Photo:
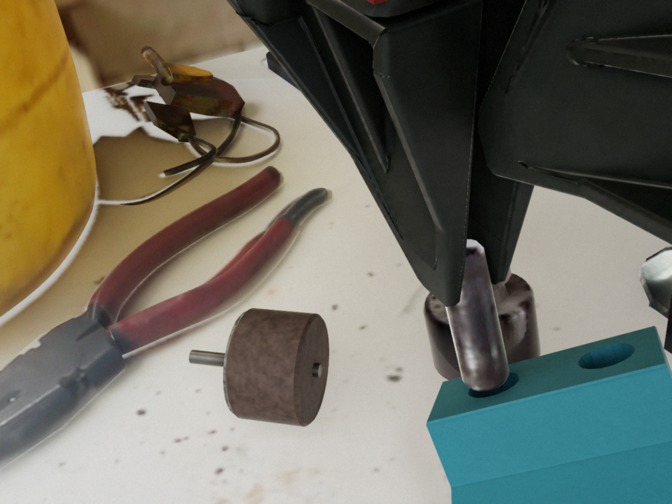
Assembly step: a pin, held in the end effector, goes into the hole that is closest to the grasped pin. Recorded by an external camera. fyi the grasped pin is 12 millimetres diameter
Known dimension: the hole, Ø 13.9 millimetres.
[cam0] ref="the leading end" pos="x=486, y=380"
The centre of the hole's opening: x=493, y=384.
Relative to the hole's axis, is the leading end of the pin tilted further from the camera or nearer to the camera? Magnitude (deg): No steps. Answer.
Further, 12 degrees

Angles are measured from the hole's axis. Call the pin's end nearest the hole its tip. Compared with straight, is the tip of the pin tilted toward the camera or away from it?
The tip is tilted 12° away from the camera.

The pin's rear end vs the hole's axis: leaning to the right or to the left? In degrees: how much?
Right, 7 degrees

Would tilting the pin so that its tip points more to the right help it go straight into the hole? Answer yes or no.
yes

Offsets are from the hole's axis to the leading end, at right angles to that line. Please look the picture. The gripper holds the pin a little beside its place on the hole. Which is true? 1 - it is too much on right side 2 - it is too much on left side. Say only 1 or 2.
2

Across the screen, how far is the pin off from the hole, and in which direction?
1.2 mm to the left

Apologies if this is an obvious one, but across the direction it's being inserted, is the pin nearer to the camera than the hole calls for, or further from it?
nearer

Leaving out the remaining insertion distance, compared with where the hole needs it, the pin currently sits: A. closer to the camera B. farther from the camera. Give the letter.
A

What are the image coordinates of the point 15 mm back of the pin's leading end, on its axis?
x=475, y=329

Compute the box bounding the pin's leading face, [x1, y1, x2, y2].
[463, 367, 510, 393]

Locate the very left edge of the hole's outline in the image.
x=467, y=393

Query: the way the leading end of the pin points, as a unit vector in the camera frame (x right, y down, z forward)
[0.25, 0.91, 0.34]

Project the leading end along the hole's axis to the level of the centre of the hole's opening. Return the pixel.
x=490, y=389

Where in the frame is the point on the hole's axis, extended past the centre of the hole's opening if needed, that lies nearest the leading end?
x=490, y=375

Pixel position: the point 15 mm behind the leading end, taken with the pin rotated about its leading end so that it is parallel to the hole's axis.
x=466, y=327
